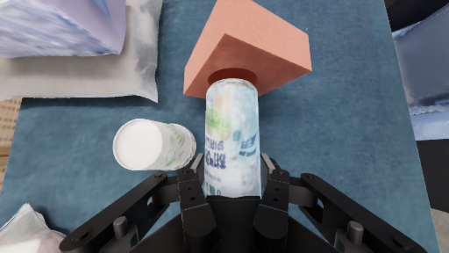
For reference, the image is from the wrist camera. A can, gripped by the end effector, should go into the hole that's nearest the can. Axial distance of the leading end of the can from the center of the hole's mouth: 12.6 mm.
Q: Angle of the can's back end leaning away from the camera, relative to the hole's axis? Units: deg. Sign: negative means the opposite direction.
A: 0
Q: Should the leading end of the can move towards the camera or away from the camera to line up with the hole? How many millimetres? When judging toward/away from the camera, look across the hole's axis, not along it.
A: Unclear from this view: somewhere between 3.0 mm away and 14.0 mm away. I'd look again from closer, or from another side.
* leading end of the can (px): (231, 88)
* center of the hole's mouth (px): (232, 81)
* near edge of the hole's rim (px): (232, 67)
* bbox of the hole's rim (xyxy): [207, 67, 258, 91]
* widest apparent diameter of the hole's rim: 50 px
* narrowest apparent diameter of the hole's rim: 24 px
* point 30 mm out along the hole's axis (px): (232, 106)
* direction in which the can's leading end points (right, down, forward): [0.00, -0.99, 0.17]
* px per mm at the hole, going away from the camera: 0.4
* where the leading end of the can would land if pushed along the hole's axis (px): (231, 78)
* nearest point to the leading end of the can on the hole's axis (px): (232, 92)
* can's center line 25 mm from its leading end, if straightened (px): (231, 111)
